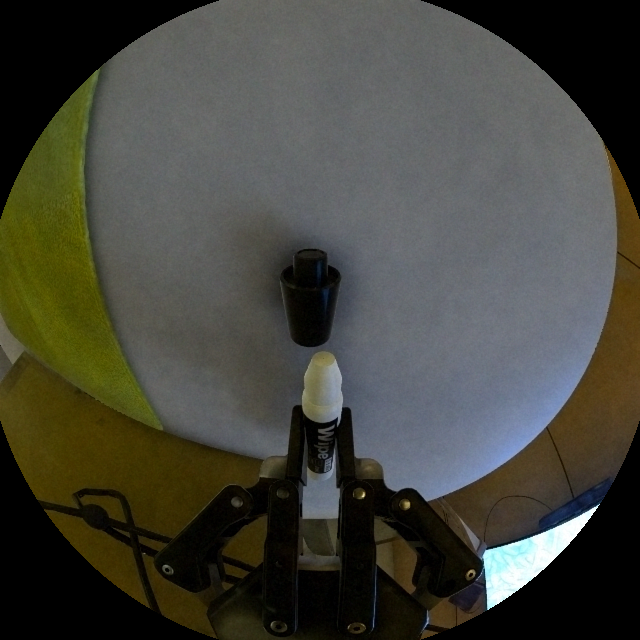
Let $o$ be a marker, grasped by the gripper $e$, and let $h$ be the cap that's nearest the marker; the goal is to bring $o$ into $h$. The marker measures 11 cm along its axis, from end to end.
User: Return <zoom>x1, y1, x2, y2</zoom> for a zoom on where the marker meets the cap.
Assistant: <zoom>230, 270, 400, 440</zoom>
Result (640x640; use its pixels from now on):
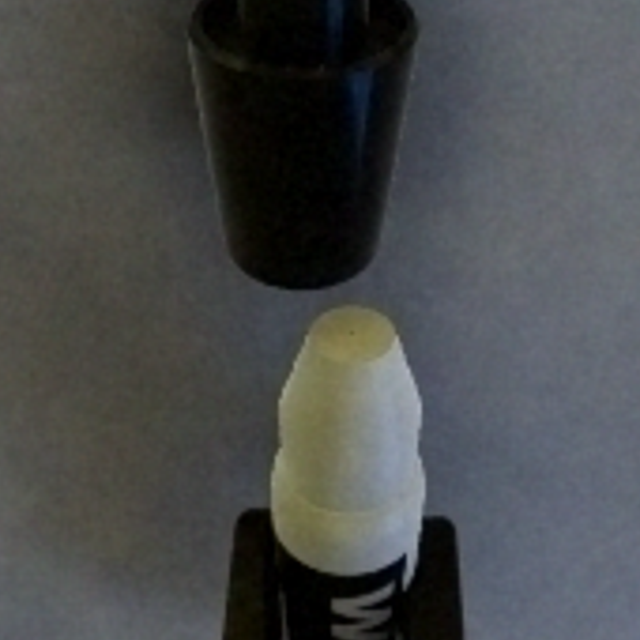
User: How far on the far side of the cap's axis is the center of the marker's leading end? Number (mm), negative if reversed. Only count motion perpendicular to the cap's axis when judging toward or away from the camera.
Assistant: -8.1
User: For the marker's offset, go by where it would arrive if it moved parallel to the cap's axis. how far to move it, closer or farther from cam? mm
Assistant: farther, 8.1 mm
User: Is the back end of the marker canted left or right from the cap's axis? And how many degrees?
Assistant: 1° right
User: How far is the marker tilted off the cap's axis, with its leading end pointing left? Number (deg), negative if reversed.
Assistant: +1
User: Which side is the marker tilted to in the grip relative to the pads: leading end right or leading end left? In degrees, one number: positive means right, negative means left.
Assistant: 0
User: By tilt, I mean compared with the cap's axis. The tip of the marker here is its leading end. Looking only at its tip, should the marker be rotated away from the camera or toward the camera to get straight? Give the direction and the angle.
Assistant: Toward the camera, 5°
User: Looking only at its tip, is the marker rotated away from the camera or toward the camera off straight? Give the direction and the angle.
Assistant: Away from the camera, 5°
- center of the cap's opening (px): [302, 234]
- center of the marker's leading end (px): [352, 333]
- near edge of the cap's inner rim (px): [298, 288]
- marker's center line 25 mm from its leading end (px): [347, 495]
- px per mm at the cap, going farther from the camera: 6.8
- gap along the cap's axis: 5.0 mm
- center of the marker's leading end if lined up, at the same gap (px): [302, 272]
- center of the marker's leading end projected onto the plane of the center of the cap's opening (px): [354, 295]
